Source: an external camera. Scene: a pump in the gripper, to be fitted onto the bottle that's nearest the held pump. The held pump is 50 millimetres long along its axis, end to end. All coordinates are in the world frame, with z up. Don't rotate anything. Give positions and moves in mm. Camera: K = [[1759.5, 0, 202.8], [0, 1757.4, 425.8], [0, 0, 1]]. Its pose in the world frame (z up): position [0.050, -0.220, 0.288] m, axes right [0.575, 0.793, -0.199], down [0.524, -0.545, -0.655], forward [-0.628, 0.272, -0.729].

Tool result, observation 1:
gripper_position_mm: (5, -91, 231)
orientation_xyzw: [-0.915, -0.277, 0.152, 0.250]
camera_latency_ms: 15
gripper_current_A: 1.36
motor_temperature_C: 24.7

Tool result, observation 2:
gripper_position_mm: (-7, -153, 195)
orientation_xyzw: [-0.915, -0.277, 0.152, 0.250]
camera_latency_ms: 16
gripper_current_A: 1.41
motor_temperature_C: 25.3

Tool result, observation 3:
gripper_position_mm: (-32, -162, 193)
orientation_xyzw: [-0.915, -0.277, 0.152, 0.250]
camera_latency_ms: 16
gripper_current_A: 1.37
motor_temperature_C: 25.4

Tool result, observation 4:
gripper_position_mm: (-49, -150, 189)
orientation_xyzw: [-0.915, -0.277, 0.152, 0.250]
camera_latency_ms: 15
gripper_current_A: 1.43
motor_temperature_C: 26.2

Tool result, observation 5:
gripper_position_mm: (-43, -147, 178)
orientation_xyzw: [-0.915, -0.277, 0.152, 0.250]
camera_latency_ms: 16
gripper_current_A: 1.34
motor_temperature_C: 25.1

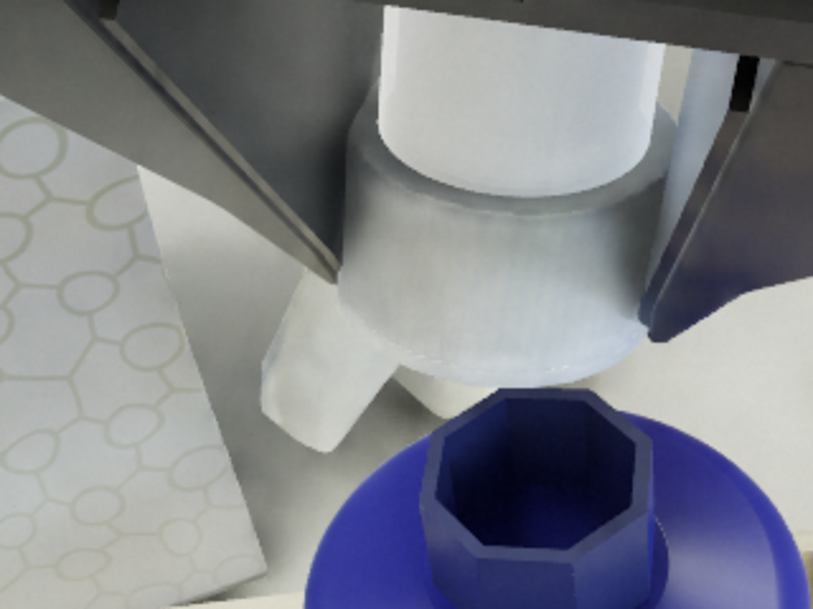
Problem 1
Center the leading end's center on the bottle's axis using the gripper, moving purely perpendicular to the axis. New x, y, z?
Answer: (-37, -150, 178)
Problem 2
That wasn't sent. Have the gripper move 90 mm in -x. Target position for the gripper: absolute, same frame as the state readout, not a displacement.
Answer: (-133, -147, 178)
